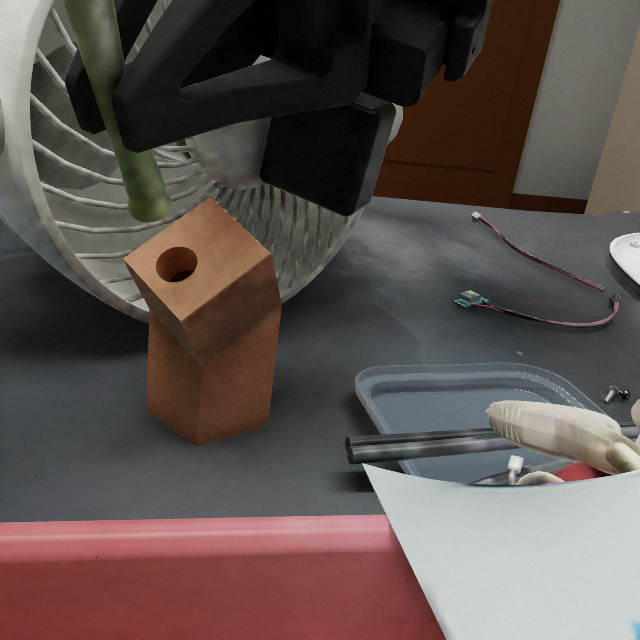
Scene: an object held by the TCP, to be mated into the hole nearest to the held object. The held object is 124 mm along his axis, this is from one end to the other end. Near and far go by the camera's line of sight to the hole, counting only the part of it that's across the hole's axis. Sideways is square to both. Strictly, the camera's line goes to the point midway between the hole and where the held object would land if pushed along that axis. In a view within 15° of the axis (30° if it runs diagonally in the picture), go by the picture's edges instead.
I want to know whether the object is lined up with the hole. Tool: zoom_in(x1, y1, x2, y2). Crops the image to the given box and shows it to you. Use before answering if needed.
zoom_in(80, 110, 280, 310)
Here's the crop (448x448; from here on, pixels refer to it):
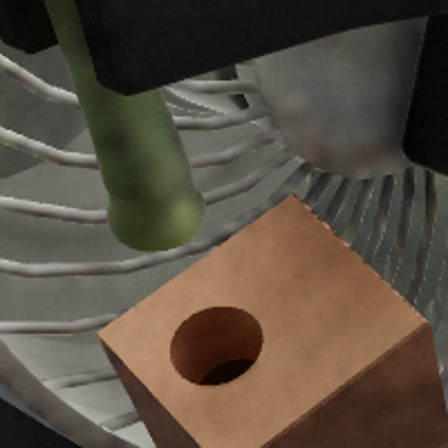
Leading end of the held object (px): (162, 224)
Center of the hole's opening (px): (216, 345)
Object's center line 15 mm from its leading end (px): (135, 131)
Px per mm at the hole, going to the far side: 6.6
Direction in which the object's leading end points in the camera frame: [0.00, 0.54, 0.84]
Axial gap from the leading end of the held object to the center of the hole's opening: 21.7 mm
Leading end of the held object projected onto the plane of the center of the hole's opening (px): (205, 327)
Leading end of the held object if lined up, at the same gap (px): (174, 244)
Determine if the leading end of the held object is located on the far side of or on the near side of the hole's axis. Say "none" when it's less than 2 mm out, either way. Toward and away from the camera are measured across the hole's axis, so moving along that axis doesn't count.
Far side
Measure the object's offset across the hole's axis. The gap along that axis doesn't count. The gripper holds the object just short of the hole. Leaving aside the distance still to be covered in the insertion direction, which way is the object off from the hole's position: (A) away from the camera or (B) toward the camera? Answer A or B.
A
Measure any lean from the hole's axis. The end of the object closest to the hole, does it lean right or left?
It leans left.
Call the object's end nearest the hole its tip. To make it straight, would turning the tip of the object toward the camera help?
No
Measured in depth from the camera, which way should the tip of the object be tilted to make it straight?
Away from the camera
